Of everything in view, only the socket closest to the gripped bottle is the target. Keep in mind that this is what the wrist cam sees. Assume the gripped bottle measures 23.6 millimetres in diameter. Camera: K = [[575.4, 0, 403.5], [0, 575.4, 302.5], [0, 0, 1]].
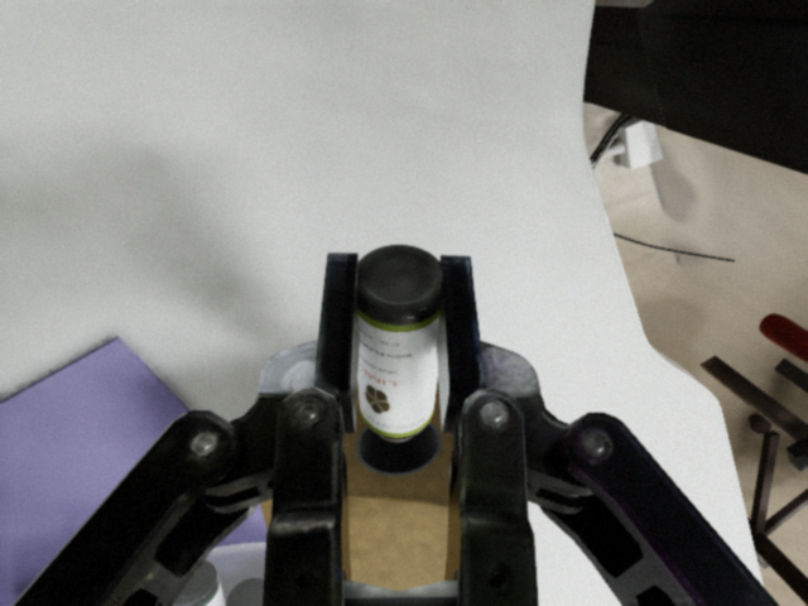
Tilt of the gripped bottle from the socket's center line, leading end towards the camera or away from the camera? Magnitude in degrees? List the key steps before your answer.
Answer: If it were straight, the gripped bottle would be seen about 49° from end-on
It's seen about 29° from end-on
Its back end leans 49 - 29 = 20° towards the camera, so its leading end points away from the camera
Final answer: away, 20°
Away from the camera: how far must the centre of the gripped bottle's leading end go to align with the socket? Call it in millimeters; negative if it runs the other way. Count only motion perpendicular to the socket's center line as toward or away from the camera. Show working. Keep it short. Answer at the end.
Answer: Leading end at (396, 420), socket at (398, 443)
Gap along the axis ≈ 9.5 mm
Pushed straight in, it lands at (398, 441)
Its miss has a component of 1.3 px away from the camera
Scale that way ≈ 2.07 px/mm
Offset = 1.3 / 2.07 = 0.6 mm
Final answer: -0.6
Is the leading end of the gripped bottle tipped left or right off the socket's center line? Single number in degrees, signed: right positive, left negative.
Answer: -4
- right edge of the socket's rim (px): (438, 438)
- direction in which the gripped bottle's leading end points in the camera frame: [-0.02, 0.65, 0.76]
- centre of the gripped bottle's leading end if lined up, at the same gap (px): (396, 421)
